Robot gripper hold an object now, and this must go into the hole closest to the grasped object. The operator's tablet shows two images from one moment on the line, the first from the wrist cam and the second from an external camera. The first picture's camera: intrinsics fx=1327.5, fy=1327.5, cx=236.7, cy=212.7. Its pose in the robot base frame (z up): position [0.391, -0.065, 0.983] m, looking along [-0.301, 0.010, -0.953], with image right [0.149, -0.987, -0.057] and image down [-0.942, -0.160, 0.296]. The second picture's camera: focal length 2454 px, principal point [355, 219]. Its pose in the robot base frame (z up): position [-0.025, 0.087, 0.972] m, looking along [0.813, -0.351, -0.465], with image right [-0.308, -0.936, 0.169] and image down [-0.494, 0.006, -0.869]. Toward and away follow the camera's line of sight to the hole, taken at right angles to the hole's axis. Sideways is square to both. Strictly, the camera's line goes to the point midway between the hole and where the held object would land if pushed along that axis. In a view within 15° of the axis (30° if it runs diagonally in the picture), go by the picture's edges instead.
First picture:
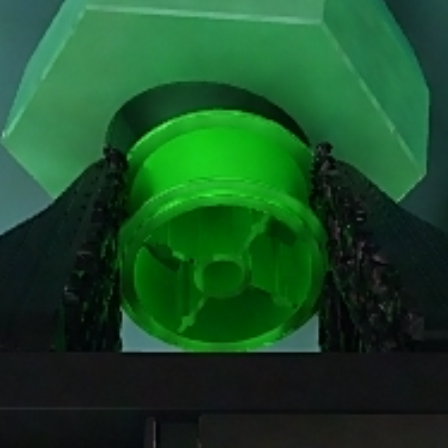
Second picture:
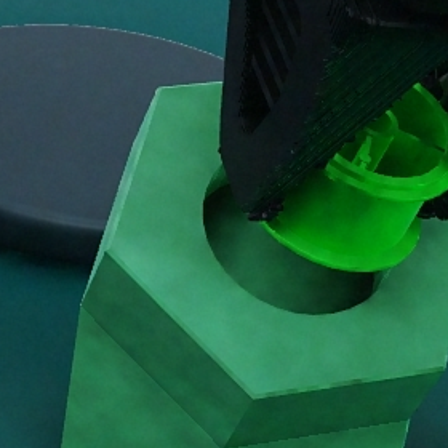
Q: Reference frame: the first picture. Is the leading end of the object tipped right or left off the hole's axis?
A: left
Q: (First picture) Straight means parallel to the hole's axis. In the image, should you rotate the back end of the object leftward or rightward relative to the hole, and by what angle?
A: Leftward, 8°
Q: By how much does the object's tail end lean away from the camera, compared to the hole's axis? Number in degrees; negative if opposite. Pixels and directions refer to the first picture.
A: -12
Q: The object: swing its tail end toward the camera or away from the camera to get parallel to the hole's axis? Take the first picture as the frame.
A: away
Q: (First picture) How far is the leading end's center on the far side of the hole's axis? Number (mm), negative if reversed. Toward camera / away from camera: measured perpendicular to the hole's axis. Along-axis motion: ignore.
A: 0
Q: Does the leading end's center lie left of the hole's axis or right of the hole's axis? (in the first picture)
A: right
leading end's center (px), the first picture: [218, 193]
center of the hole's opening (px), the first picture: [209, 160]
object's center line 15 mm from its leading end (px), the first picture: [221, 249]
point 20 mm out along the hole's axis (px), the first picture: [191, 249]
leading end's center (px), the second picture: [325, 203]
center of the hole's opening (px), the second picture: [300, 225]
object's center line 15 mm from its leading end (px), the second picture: [359, 145]
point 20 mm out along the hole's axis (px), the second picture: [333, 167]
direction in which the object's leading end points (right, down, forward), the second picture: [-0.39, 0.66, 0.64]
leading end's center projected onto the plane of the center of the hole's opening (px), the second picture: [314, 223]
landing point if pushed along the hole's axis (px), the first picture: [224, 161]
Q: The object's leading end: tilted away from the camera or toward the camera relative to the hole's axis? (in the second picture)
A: toward
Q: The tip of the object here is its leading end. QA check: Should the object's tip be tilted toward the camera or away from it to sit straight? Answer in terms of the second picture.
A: The tip should be tilted 15° away from the camera.
